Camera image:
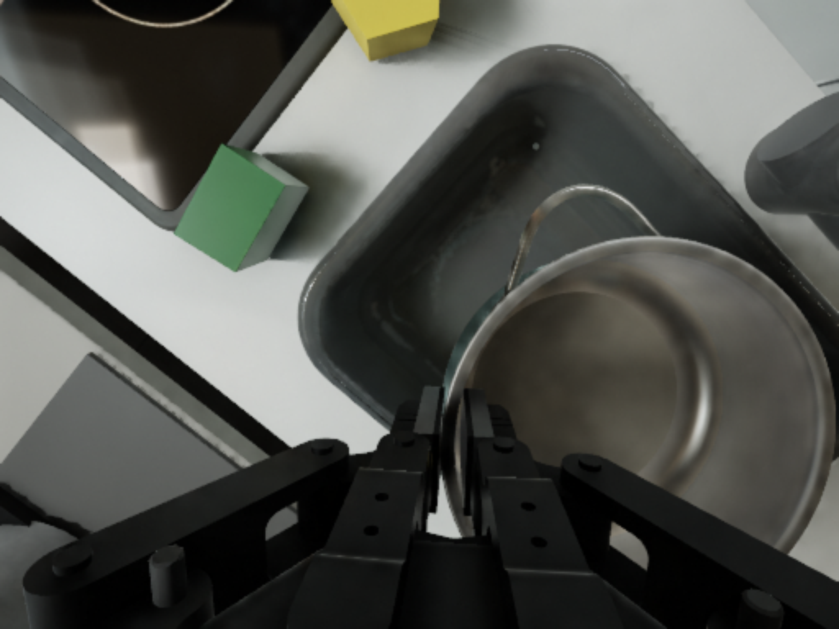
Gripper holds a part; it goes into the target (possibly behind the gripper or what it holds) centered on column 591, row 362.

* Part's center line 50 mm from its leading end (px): [639, 439]
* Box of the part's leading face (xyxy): [454, 274, 691, 513]
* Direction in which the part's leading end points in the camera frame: [-0.07, -0.09, 0.99]
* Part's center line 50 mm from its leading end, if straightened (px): [623, 462]
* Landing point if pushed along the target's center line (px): [558, 374]
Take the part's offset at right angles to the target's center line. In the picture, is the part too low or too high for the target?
It's too low in the picture.
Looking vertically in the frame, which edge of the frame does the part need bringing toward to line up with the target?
The top edge
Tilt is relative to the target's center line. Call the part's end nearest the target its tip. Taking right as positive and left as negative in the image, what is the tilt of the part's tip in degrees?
-4.8°
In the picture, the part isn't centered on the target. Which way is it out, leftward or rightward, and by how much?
Leftward, 14 mm
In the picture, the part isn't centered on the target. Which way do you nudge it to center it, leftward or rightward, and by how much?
Rightward, 14 mm
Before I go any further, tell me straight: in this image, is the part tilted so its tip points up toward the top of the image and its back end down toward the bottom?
No
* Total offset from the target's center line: 16 mm
